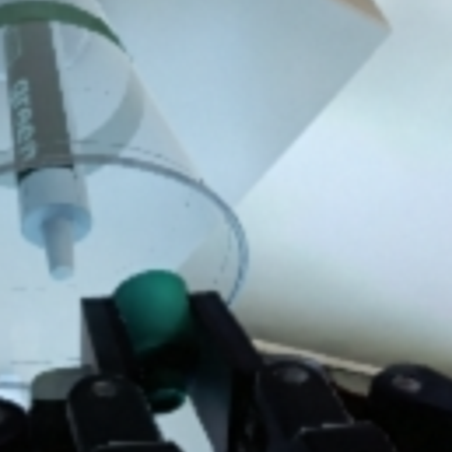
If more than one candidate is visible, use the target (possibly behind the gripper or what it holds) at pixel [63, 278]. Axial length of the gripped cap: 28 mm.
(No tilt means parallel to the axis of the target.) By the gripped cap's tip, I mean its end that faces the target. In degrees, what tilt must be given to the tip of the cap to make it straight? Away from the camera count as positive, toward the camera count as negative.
-5°

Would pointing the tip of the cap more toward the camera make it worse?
No

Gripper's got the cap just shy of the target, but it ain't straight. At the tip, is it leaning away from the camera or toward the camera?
Away

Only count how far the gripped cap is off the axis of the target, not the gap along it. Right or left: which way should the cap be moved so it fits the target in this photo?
left

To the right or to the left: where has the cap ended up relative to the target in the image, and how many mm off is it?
To the right, 18 mm

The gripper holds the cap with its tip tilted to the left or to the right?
The tip is tilted to the right.

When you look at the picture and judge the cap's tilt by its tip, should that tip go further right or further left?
The tip should go further left.

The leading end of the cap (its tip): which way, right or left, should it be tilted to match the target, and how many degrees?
Left, 3°

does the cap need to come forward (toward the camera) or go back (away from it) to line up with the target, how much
back, 6 mm

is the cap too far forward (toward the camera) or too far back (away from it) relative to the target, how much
too far forward, 6 mm
